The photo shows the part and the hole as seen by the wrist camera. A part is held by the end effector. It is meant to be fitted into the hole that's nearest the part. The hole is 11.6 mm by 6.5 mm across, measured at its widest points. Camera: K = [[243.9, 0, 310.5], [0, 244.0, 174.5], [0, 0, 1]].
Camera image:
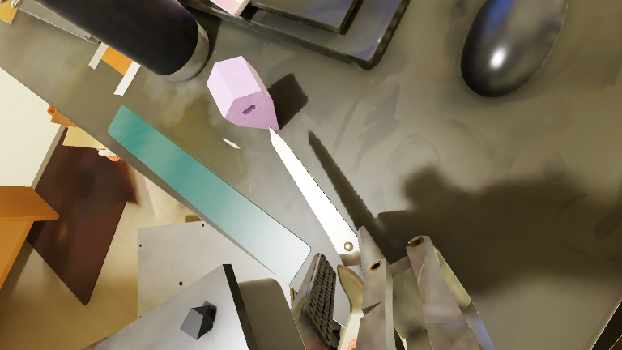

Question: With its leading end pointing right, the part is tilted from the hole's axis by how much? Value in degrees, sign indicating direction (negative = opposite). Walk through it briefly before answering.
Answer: Leading end at [269, 127]
50 mm back along its center line: [300, 181]
If it were straight, that would be at [299, 180]
The difference has a component of 1.5 px right
At about 1.33 px/mm, that's 1.5 / 1.33 = 1.1 mm
Its tail end leans asin(1.1 / 50) = 1° that way, so its leading end points left
=> -1
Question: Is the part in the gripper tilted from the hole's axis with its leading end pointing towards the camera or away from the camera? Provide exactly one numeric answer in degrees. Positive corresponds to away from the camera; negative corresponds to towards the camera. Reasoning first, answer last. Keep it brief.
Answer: If it were straight, the part would be seen about 62° from end-on
It's seen about 69° from end-on
Its tail end leans 69 - 62 = 7° away from the camera, so its leading end points towards the camera
=> -7
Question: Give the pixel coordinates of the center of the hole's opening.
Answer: [249, 109]
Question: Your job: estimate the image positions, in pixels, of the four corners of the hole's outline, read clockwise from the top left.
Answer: [241, 112], [253, 104], [257, 107], [246, 115]
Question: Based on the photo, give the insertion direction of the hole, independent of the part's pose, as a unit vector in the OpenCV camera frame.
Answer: [-0.48, -0.84, 0.24]
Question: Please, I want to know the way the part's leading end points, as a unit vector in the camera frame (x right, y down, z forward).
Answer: [-0.50, -0.86, 0.12]
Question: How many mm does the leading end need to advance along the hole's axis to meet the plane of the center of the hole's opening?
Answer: 22.7 mm
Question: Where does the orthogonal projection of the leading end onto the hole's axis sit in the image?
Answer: [261, 132]
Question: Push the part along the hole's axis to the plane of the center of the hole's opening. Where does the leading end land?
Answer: [257, 104]
